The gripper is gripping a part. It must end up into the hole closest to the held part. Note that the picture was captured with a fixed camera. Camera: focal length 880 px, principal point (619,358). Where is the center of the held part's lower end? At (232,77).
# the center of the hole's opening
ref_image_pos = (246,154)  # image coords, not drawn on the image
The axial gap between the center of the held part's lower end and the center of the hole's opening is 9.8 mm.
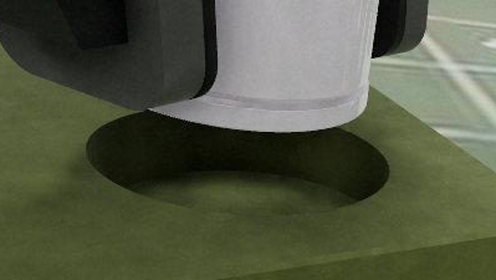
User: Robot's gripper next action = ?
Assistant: Swing the part's upper end 3° left and 2° to the far side, pivoting on its bottom. Shift the part 1.6 mm right. Then push it straight in.
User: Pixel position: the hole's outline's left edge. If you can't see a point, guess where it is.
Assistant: (86,142)
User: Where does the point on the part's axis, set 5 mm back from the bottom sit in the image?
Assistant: (233,36)
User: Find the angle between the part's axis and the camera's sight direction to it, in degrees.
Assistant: 70°
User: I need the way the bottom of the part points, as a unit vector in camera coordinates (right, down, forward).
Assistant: [-0.27, 0.81, 0.52]
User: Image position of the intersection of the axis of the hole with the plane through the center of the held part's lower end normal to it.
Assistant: (246,77)
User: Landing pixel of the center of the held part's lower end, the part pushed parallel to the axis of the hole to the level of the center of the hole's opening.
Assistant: (233,155)
